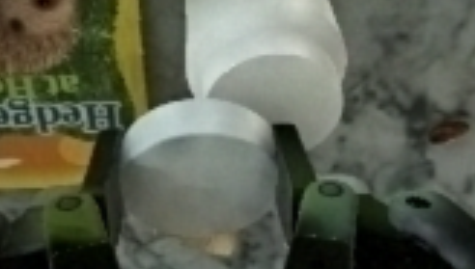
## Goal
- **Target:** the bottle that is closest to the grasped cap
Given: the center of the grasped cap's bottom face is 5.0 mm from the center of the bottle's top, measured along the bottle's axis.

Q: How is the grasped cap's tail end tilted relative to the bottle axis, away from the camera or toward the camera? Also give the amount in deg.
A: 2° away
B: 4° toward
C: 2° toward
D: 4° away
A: D
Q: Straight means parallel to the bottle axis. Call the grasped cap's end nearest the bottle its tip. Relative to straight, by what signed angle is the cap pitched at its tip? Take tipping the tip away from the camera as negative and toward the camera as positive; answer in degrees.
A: +4°
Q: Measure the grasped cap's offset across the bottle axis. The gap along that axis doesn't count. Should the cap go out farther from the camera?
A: No
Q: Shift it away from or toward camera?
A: Toward
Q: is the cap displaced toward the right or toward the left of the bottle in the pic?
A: toward the left
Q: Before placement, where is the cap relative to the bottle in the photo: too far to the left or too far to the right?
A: It's too far to the left.
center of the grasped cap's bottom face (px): (199, 155)
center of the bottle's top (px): (273, 110)
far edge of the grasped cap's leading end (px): (207, 203)
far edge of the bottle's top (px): (276, 159)
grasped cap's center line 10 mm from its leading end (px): (200, 181)
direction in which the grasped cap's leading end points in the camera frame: [-0.03, -0.63, 0.77]
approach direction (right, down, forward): [-0.02, -0.58, 0.82]
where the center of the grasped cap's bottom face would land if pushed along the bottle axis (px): (199, 143)
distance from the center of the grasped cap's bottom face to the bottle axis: 25.5 mm
